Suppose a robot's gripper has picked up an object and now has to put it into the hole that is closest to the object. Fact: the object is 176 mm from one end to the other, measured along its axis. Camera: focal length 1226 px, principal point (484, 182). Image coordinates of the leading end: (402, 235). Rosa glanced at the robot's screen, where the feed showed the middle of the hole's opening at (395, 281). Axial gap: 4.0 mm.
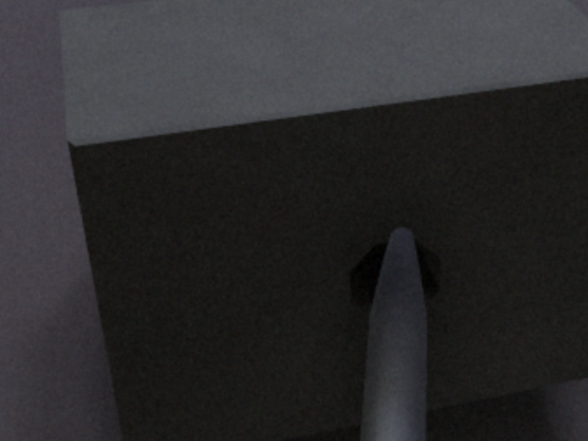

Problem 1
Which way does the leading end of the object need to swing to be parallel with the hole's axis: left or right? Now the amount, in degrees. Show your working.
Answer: Leading end at (402, 235)
20 mm back along its center line: (398, 335)
If it were straight, that would be at (449, 332)
The difference has a component of 47.8 px left
At about 9.49 px/mm, that's 47.8 / 9.49 = 5.0 mm
Its rear end leans asin(5.0 / 20) = 14° that way, so its leading end points right
Answer: Left, 14 degrees
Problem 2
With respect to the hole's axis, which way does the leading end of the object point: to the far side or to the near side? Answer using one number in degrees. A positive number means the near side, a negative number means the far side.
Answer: -6
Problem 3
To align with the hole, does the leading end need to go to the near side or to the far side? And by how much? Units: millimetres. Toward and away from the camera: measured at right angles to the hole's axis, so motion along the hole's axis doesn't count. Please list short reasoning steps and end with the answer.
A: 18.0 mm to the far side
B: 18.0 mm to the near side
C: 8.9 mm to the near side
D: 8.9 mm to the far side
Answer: Leading end at (402, 235), hole at (395, 281)
Gap along the axis ≈ 4.0 mm
Pushed straight in, it lands at (393, 218)
Its miss has a component of 57.9 px to the near side
Scale that way ≈ 6.54 px/mm
Offset = 57.9 / 6.54 = 8.9 mm
Answer: D
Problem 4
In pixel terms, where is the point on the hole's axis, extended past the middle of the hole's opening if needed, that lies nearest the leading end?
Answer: (403, 299)
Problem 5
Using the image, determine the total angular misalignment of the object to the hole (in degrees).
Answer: 16 degrees
